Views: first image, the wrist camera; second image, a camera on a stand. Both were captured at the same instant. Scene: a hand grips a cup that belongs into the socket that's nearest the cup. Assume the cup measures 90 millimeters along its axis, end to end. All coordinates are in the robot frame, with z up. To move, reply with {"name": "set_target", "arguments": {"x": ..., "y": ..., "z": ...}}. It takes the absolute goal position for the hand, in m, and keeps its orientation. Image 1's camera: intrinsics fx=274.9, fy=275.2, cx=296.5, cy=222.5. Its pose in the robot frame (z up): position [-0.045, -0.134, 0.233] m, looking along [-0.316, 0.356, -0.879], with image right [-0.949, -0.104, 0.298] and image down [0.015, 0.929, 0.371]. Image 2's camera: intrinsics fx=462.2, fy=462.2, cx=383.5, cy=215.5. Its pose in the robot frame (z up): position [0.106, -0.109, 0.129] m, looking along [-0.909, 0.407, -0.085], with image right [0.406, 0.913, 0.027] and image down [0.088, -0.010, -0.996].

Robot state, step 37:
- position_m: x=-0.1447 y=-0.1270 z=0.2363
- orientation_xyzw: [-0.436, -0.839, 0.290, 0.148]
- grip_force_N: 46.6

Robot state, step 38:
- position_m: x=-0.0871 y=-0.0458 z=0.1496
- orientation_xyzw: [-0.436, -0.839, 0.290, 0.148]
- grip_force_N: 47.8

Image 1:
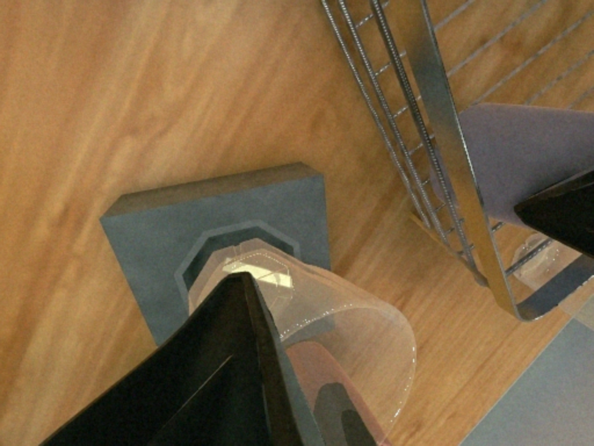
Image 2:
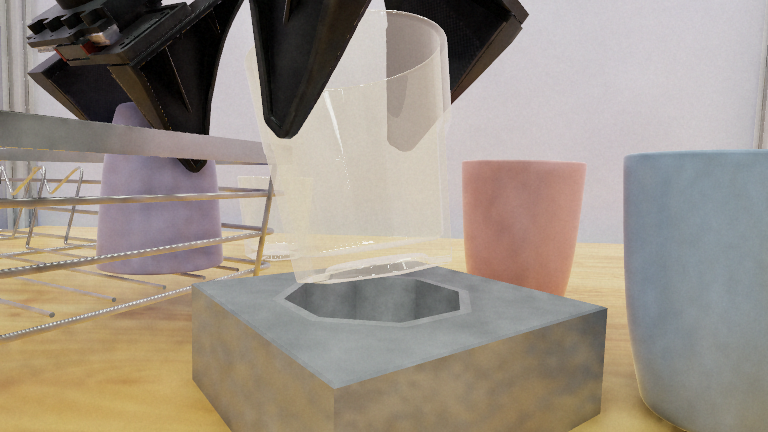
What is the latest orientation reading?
[-0.436, -0.839, 0.290, 0.148]
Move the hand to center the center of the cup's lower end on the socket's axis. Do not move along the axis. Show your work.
Now at x=-0.0871 y=-0.0458 z=0.1496
Move by x=-0.0002 y=-0.0006 z=0.0000
x: -0.0871 - 0.0002 = -0.0873
y: -0.0458 - 0.0006 = -0.0464
z: 0.1496 + 0.0000 = 0.1496
=> {"name": "set_target", "arguments": {"x": -0.0873, "y": -0.0464, "z": 0.1496}}
